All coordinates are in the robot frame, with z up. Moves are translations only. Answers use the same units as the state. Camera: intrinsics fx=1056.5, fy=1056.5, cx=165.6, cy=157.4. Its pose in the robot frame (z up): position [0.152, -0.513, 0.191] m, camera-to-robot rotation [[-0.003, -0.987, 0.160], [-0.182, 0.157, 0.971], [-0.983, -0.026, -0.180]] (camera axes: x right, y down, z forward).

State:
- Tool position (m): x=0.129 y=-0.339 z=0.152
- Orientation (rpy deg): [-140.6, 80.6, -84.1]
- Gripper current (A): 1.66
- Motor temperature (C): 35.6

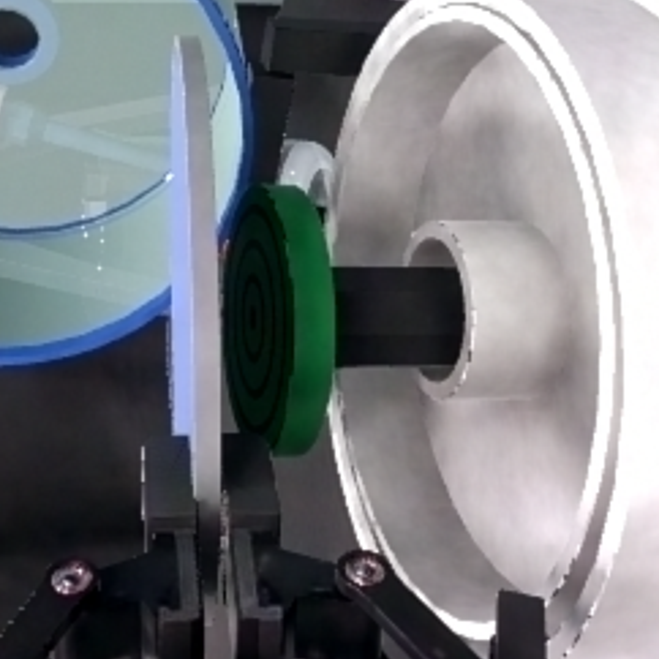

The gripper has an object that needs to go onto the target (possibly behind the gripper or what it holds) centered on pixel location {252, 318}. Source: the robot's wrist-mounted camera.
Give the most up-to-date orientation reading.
[-140.6, 80.6, -84.1]
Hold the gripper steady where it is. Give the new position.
x=0.129 y=-0.339 z=0.152
